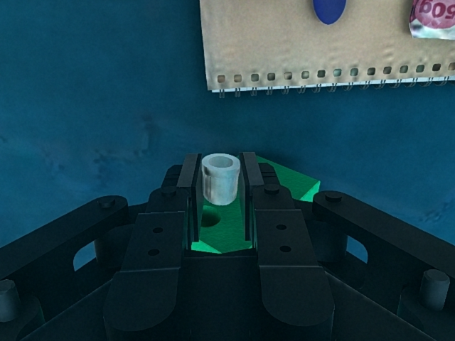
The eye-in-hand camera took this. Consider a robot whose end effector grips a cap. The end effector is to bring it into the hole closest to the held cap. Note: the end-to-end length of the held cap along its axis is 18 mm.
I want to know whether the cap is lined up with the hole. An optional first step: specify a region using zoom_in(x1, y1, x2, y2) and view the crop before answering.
zoom_in(140, 150, 290, 300)
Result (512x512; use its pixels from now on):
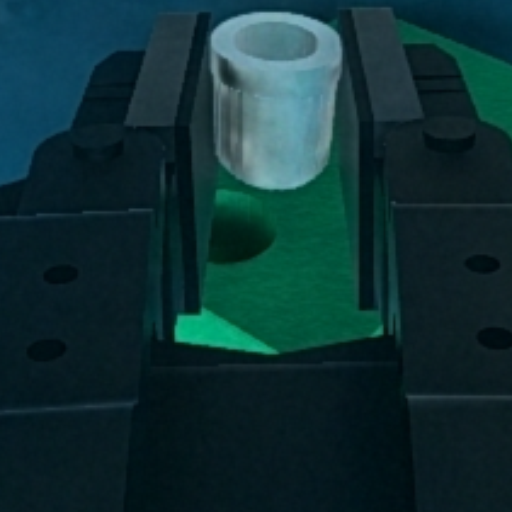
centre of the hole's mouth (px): [220, 225]
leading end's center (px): [272, 164]
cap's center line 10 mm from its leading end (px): [275, 96]
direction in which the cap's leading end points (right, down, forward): [-0.05, 0.88, 0.48]
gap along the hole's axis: 17.3 mm
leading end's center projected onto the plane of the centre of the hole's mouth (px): [268, 268]

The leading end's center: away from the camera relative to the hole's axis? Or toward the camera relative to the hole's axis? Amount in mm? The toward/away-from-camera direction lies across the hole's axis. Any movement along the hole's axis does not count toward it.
8.8 mm toward

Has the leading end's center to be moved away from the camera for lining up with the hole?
yes

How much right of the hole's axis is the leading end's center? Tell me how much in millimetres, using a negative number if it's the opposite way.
6.8

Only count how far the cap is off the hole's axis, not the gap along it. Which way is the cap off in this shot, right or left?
It's off to the right.

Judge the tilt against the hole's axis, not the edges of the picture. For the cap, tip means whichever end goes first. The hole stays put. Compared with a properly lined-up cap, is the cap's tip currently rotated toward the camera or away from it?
The tip is rotated 4° toward the camera.

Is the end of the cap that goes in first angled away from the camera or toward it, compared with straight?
toward
